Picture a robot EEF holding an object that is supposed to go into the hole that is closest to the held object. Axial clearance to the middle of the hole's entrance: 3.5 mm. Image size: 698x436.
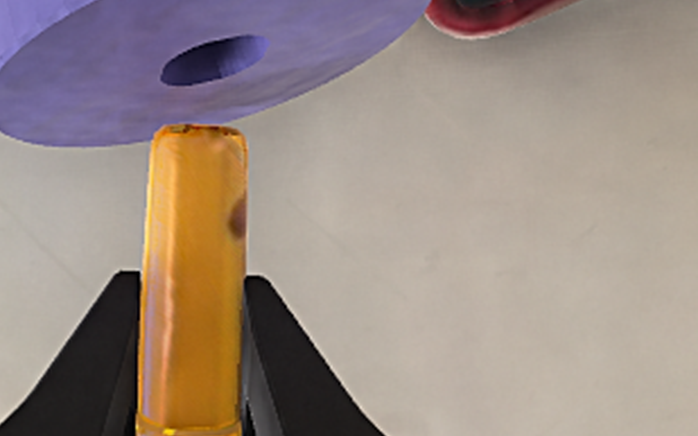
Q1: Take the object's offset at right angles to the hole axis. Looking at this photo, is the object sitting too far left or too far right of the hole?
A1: It's sitting too far left.
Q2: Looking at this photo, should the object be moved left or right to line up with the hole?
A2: It should be moved right.
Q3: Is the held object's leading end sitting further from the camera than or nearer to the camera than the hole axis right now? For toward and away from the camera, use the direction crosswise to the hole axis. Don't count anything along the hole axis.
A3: Further
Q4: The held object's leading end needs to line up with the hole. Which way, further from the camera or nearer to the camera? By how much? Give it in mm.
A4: Nearer, 12 mm
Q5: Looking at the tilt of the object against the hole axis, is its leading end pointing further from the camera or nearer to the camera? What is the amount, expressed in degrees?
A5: Nearer, 13.3°
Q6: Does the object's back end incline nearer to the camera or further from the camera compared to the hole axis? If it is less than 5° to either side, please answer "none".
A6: Further
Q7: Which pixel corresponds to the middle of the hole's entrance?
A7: (214, 61)
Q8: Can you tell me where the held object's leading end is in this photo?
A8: (200, 124)
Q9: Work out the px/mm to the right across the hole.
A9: 8.5
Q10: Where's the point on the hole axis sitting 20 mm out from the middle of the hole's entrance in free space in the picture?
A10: (268, 227)
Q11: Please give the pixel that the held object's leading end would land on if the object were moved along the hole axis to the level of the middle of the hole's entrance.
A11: (192, 100)
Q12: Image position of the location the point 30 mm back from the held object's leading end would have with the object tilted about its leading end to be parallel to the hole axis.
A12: (274, 367)
